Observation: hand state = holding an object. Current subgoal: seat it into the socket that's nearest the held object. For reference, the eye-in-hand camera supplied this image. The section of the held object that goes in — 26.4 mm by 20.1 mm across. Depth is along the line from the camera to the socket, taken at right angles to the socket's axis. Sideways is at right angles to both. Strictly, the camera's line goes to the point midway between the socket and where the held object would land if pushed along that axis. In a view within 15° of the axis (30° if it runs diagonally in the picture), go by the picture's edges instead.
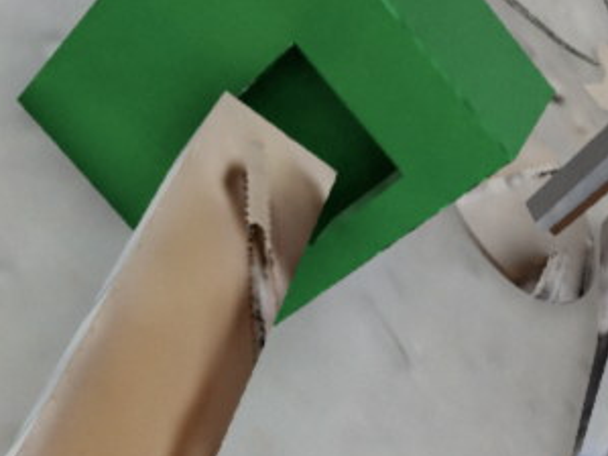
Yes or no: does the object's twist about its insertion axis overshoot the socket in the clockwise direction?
No
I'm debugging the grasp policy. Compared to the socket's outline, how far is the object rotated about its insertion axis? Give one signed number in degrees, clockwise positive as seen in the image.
-8°
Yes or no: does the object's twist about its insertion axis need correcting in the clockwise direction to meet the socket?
Yes
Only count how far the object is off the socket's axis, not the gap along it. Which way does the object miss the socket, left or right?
left
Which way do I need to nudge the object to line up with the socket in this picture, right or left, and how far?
Right, 4.7 mm
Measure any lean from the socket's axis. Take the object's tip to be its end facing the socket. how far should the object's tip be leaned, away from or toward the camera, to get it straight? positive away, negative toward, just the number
+5°
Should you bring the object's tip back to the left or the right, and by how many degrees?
The right, 10°
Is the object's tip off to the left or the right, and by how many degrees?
The left, 10°
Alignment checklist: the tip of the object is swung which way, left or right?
left
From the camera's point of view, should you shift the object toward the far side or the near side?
The near side
